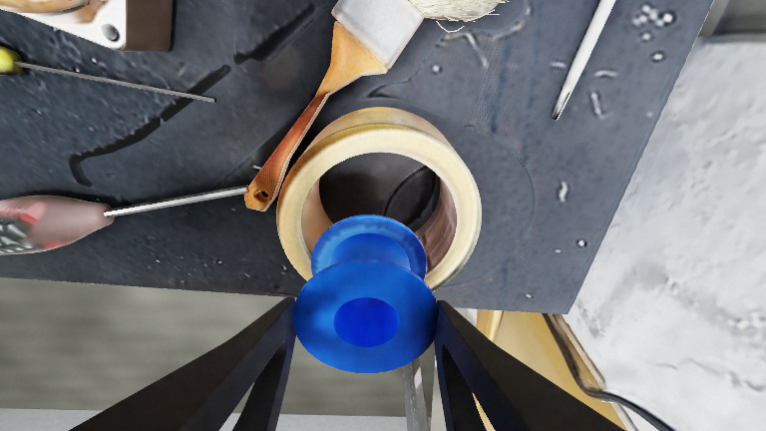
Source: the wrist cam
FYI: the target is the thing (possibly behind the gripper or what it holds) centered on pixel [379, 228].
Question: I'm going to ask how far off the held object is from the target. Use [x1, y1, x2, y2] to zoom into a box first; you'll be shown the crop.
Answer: [220, 70, 510, 360]
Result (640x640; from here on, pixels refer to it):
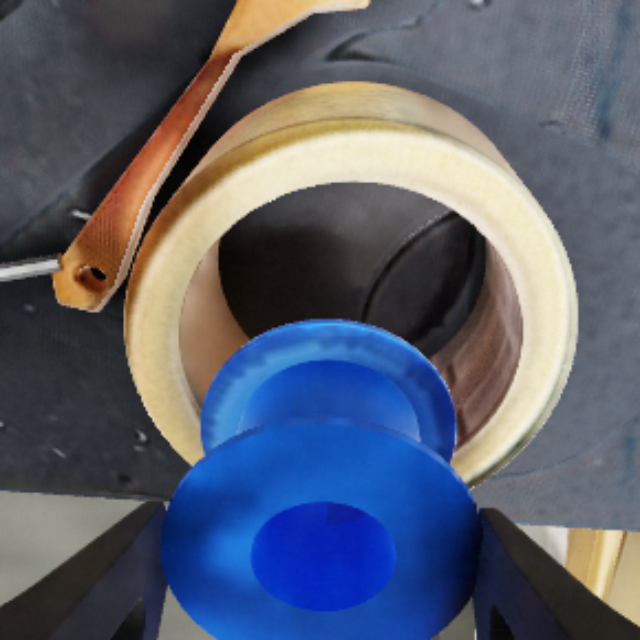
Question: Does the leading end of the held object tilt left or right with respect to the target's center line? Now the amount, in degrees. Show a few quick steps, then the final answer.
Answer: Leading end at (329, 432)
30 mm back along its center line: (325, 540)
If it were straight, that would be at (323, 541)
The difference has a component of 2.3 px right
At about 6.24 px/mm, that's 2.3 / 6.24 = 0.4 mm
Its tail end leans asin(0.4 / 30) = 1° that way, so its leading end points left
So: 1° left
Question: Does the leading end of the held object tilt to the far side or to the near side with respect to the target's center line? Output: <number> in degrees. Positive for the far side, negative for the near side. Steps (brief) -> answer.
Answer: If it were straight, the held object would be seen about 36° from end-on
It's seen about 35° from end-on
Its tail end leans 36 - 35 = 1° to the near side, so its leading end points to the far side
So: +1
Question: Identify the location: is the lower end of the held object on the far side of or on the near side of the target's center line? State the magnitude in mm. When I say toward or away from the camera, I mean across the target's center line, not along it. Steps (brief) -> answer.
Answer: Leading end at (329, 432), target at (352, 350)
Gap along the axis ≈ 27.4 mm
Pushed straight in, it lands at (333, 362)
Its miss has a component of 12.9 px to the far side
Scale that way ≈ 3.74 px/mm
Offset = 12.9 / 3.74 = 3.4 mm
So: 3.4 mm to the far side
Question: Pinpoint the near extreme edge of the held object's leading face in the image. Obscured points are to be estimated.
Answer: (332, 317)
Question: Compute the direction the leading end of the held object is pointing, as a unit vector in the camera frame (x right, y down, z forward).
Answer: [-0.02, -0.44, 0.90]
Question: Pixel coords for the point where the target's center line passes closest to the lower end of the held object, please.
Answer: (351, 418)
